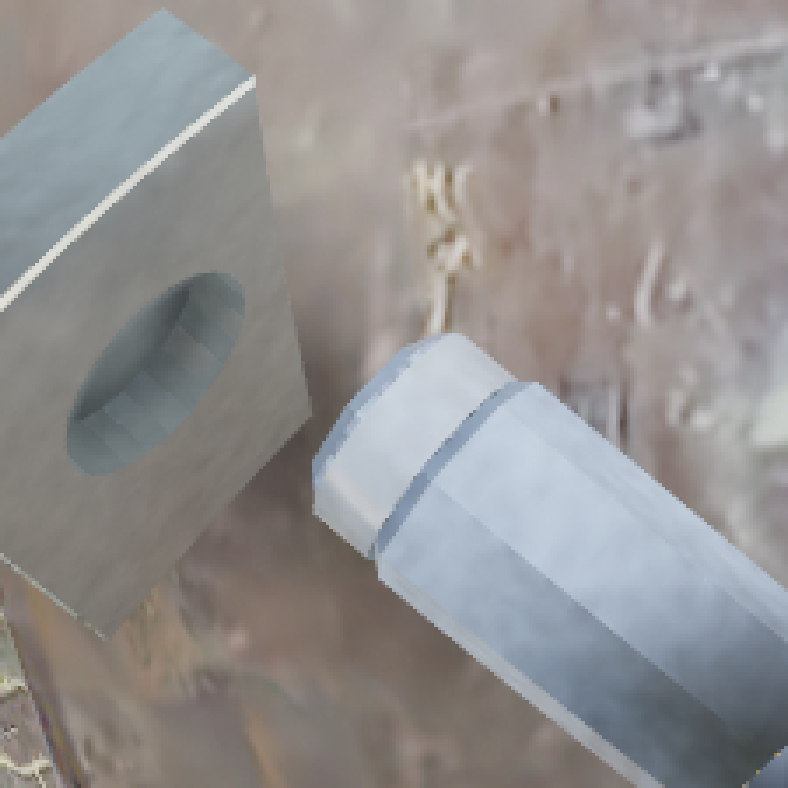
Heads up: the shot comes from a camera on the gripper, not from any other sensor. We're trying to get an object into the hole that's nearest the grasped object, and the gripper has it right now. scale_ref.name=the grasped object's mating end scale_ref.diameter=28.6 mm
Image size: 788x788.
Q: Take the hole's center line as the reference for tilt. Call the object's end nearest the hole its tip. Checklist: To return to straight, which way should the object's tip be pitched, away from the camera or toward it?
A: The tip should be pitched 4° away from the camera.
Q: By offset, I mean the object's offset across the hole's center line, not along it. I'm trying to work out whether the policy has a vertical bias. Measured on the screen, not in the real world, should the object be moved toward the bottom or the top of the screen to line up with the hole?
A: Bottom
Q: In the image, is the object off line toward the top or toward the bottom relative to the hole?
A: Toward the top
